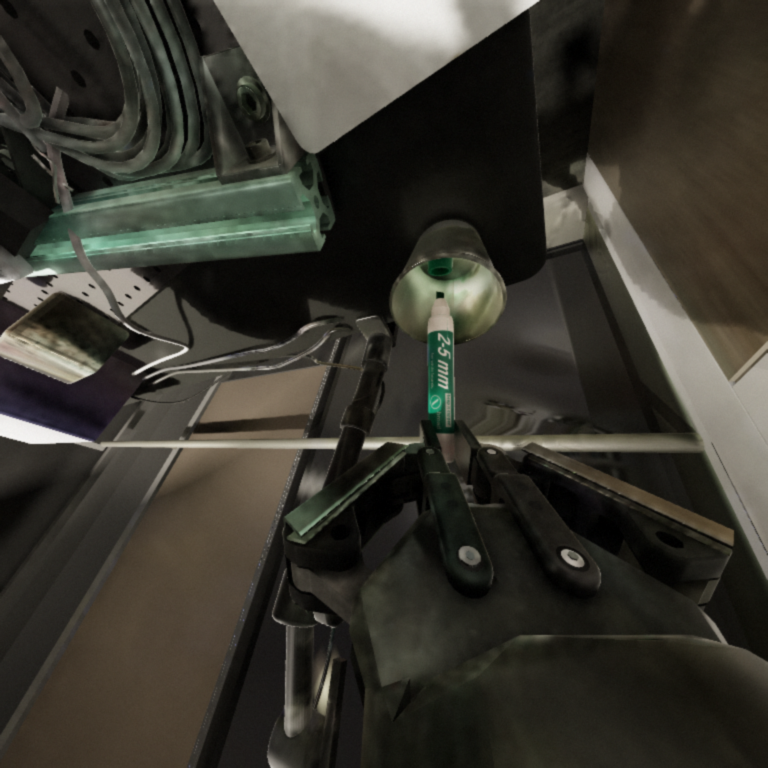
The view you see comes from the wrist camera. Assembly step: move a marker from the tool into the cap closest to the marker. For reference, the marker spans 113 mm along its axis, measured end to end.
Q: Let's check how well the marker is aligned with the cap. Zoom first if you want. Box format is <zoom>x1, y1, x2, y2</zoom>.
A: <zoom>380, 250, 480, 350</zoom>
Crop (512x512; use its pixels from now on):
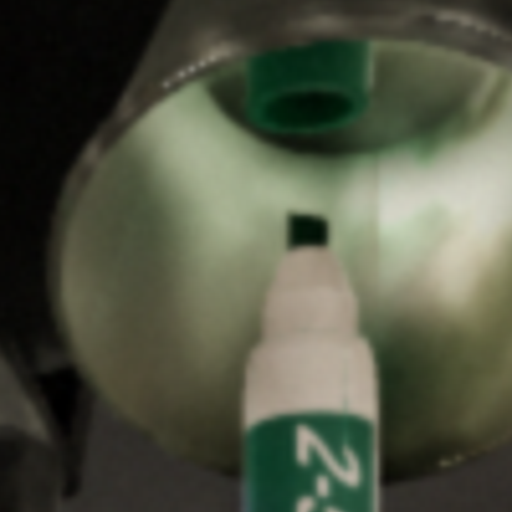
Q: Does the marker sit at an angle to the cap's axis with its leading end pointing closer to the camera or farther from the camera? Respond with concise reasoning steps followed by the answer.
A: If it were straight, the marker would be seen about 72° from end-on
It's seen about 63° from end-on
Its rear end leans 72 - 63 = 9° closer to the camera, so its leading end points farther from the camera
Final answer: farther
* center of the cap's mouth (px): (306, 109)
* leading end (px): (303, 212)
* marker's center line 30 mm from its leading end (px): (305, 427)
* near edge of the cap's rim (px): (307, 90)
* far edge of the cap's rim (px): (306, 128)
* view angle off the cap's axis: 68°
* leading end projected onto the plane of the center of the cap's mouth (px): (305, 109)
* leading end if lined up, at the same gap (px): (305, 212)
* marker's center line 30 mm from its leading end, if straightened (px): (301, 436)
